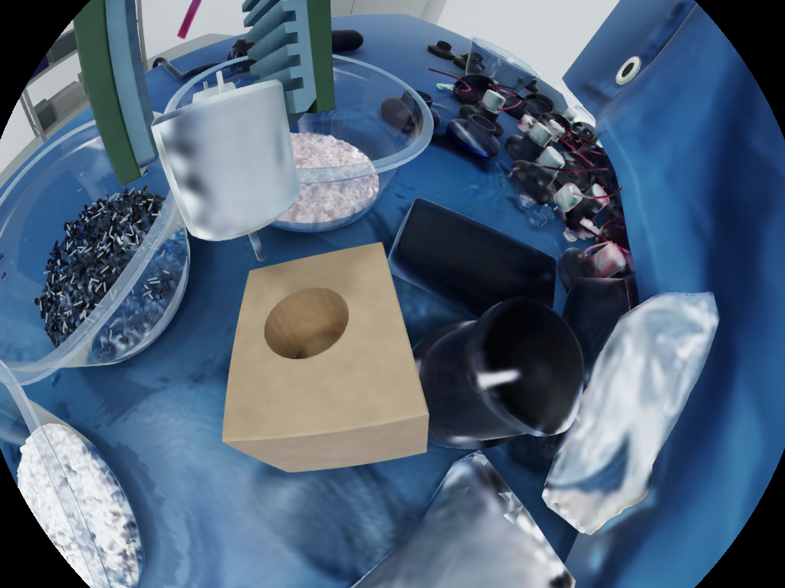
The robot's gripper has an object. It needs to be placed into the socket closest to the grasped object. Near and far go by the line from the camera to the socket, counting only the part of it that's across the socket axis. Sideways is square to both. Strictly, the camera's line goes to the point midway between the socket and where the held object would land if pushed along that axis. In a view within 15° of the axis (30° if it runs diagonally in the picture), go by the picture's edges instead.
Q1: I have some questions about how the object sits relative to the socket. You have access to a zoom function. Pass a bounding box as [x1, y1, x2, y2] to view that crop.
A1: [90, 30, 530, 470]
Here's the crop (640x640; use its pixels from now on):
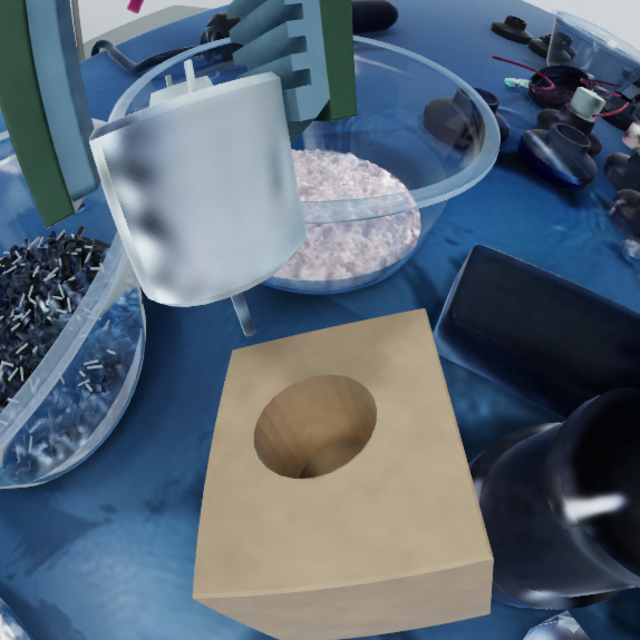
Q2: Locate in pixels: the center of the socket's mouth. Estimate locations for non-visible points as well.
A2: (313, 422)
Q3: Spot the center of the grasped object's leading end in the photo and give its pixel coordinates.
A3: (250, 332)
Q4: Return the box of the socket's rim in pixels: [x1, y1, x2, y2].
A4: [253, 374, 377, 478]
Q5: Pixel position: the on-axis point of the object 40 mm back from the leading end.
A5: (175, 65)
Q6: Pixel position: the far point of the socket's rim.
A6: (292, 383)
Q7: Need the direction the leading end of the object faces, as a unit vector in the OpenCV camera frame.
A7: [0.02, 0.71, 0.71]
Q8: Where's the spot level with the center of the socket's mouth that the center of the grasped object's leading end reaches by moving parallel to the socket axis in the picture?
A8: (300, 429)
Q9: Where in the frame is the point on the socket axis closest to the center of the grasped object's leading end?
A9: (266, 324)
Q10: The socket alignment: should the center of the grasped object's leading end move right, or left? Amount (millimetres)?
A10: right, 2.9 mm
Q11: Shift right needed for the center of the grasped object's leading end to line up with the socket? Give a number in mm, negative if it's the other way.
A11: 2.9
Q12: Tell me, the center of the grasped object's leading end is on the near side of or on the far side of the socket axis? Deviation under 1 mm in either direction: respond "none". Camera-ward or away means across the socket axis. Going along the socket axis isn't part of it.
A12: none
